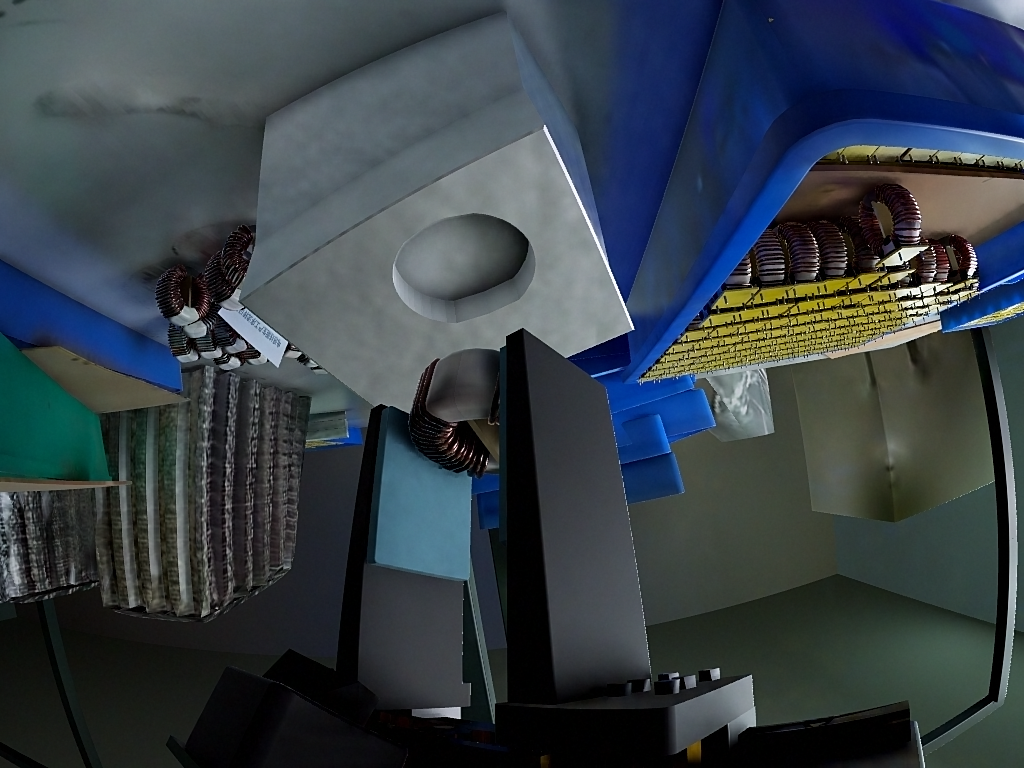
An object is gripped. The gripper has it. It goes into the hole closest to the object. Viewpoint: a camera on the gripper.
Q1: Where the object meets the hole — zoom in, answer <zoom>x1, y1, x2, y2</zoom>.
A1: <zoom>340, 100, 720, 480</zoom>
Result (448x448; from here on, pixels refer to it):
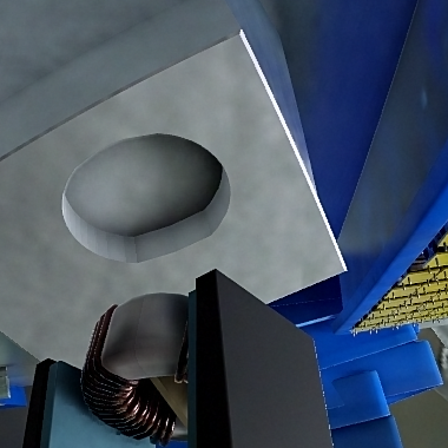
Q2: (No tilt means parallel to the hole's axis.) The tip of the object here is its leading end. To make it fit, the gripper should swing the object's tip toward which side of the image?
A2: Left
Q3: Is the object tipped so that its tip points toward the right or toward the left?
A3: Its tip points toward the right.
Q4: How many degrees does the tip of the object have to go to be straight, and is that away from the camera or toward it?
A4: 2°, toward the camera
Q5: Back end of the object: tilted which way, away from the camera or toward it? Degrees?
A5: Toward the camera, 2°
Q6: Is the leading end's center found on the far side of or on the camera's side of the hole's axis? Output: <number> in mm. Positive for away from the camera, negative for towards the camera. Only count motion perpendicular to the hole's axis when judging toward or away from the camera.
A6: 5
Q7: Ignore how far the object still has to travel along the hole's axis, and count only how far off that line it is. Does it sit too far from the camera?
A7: Yes.
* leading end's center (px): (182, 340)
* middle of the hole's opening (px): (147, 204)
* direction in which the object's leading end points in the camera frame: [0.10, -0.79, 0.61]
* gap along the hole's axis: 39 mm
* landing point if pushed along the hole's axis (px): (159, 216)
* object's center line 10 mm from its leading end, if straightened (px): (189, 381)
